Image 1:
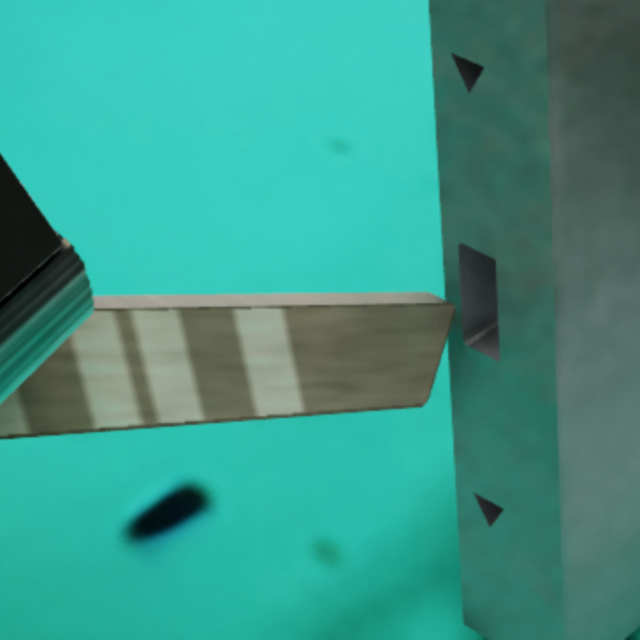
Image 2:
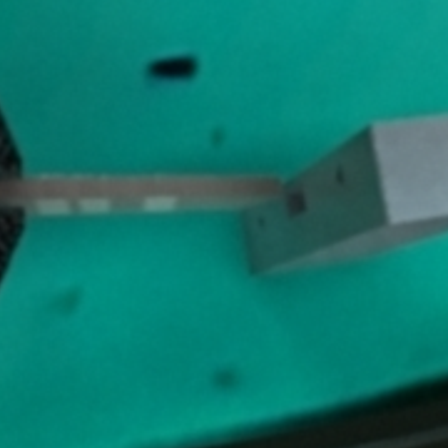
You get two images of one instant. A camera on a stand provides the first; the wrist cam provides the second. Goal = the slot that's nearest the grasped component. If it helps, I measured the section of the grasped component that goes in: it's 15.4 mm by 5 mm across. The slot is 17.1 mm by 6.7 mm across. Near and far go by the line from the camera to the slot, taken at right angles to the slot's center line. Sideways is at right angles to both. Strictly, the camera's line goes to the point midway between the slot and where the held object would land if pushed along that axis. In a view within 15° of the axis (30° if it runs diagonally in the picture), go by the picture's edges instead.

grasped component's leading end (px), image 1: (429, 348)
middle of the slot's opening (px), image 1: (479, 302)
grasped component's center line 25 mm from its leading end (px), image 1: (305, 353)
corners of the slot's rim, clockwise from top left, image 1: (457, 241), (495, 259), (500, 362), (463, 343)
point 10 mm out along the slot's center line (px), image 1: (428, 337)
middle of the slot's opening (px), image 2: (295, 202)
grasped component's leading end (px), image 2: (265, 192)
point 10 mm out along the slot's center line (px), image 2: (257, 208)
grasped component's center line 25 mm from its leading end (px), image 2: (189, 193)
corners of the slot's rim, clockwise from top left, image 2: (284, 195), (302, 183), (307, 210), (288, 220)
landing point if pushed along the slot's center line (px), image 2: (285, 189)
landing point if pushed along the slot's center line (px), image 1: (456, 329)
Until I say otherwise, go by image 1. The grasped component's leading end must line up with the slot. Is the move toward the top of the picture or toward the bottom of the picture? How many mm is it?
up, 1.3 mm
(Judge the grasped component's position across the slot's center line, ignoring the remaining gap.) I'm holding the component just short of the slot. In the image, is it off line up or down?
down
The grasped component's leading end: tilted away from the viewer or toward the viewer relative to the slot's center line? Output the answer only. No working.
away
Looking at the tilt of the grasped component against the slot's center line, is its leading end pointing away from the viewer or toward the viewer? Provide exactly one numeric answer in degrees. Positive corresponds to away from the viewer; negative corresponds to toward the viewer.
20.4
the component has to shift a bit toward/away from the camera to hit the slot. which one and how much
toward, 8.1 mm
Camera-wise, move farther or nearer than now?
Nearer
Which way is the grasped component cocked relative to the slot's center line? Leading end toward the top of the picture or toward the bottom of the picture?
down
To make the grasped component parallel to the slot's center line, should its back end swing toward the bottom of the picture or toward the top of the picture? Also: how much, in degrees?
down, 20.2 degrees
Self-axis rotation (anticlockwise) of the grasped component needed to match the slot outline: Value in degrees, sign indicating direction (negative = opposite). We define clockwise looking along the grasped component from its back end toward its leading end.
-2.0
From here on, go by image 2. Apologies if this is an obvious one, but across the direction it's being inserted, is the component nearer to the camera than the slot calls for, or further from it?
further
